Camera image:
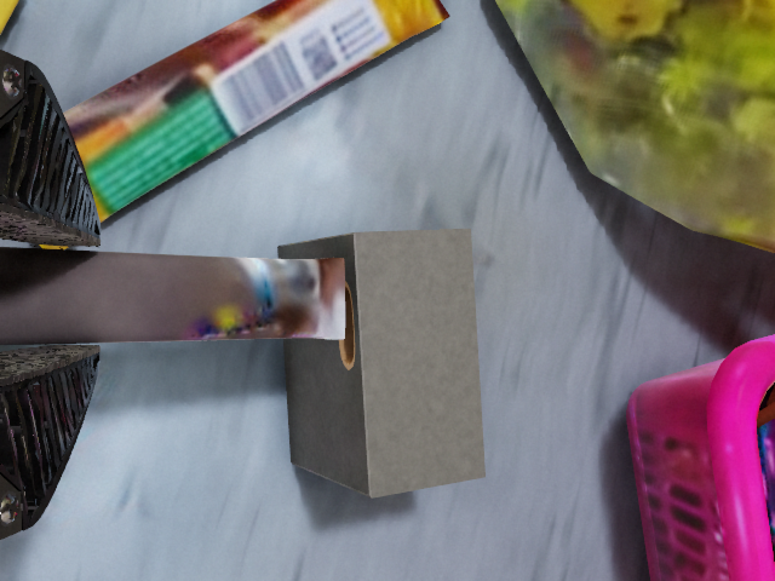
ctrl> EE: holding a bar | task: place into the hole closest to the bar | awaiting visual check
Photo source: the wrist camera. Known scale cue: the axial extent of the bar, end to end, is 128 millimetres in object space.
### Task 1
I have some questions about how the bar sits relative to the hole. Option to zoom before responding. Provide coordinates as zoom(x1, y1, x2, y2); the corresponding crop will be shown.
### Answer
zoom(10, 10, 440, 440)
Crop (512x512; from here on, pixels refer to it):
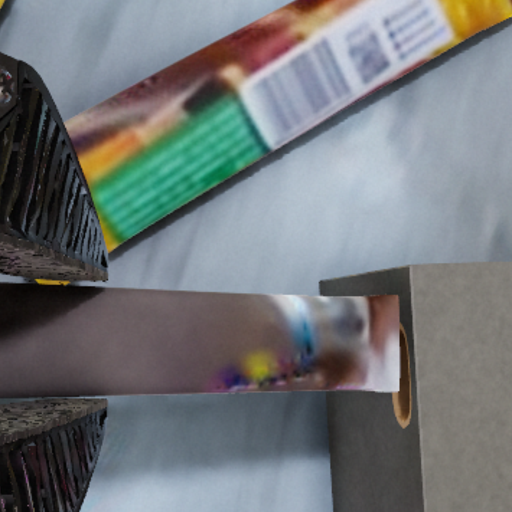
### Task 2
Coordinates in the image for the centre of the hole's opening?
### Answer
(400, 373)
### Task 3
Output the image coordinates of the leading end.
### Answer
(399, 343)
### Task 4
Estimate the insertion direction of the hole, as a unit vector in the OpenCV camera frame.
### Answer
[0.89, -0.06, 0.46]
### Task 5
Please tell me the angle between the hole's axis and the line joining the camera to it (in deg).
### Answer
66
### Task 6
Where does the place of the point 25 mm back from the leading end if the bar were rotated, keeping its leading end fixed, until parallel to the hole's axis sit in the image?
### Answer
(295, 350)
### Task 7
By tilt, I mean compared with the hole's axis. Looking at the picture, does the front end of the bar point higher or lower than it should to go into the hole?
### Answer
lower
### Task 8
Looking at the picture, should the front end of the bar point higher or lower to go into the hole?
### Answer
higher
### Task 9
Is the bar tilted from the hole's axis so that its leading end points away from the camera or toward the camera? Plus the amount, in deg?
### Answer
12 degrees away
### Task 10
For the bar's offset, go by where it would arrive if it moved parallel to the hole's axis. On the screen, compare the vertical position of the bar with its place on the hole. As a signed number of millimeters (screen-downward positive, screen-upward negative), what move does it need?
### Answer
+7.1 mm
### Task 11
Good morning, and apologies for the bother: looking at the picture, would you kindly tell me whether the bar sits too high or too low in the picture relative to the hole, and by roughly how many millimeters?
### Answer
Too high, by 7.1 mm
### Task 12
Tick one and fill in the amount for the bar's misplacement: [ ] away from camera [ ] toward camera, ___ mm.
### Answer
Toward camera, 7.0 mm
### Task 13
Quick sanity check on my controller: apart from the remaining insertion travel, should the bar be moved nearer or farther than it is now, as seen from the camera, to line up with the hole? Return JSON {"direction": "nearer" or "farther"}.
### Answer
{"direction": "farther"}
